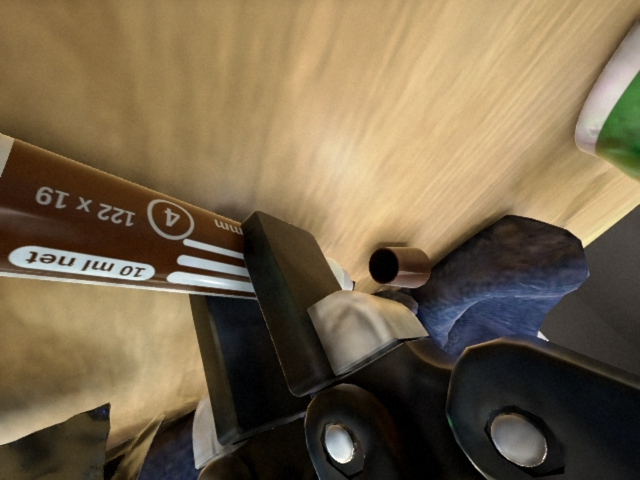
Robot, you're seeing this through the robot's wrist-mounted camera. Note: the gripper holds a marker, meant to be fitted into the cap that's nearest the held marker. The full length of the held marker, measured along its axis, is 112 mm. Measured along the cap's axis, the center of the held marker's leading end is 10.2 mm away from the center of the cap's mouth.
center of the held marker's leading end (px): (354, 286)
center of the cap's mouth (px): (383, 265)
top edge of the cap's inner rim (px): (382, 248)
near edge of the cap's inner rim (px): (398, 265)
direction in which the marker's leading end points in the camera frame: [0.58, 0.25, 0.77]
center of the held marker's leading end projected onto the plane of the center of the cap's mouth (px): (369, 286)
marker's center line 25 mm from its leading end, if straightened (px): (306, 287)

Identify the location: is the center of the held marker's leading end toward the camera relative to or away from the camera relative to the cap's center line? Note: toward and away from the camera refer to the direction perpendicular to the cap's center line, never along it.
away

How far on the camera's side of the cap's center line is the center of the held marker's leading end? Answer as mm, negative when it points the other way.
-7.0

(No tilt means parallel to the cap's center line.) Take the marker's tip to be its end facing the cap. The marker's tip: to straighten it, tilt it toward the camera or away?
Toward, by 11°.

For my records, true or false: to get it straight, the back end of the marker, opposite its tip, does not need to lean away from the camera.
False

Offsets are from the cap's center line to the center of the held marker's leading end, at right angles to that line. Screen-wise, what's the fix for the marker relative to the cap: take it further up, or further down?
Take it further up on the screen.

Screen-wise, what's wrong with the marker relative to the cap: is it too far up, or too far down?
It's too far down on the screen.
